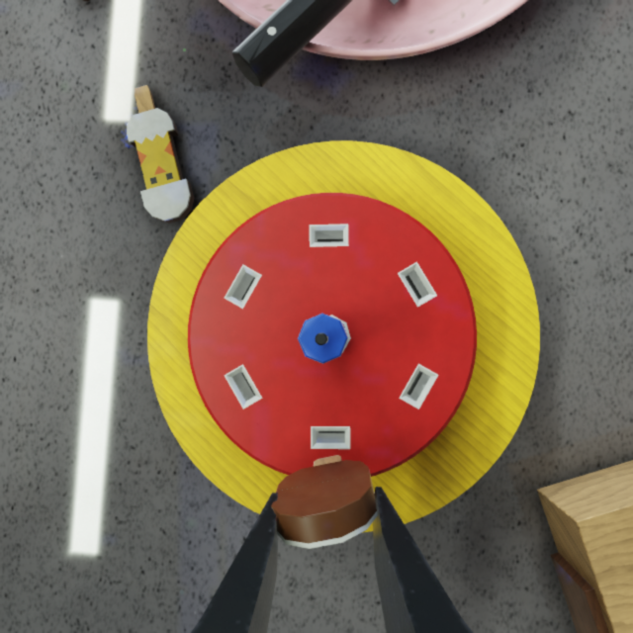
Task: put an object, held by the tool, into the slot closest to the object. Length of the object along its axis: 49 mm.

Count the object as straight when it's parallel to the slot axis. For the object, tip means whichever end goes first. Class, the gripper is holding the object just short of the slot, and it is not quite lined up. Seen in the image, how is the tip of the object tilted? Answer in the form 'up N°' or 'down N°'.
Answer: up 5°

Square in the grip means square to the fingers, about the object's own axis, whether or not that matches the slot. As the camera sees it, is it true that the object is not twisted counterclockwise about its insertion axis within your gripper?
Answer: No

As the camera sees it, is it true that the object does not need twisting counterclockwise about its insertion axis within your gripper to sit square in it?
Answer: Yes

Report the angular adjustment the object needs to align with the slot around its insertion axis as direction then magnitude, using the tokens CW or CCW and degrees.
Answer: CW 12

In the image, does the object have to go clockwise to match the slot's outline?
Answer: Yes.

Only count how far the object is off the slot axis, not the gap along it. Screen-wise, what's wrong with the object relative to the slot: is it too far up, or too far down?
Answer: It's too far down on the screen.

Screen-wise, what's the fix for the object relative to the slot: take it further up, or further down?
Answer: Take it further up on the screen.
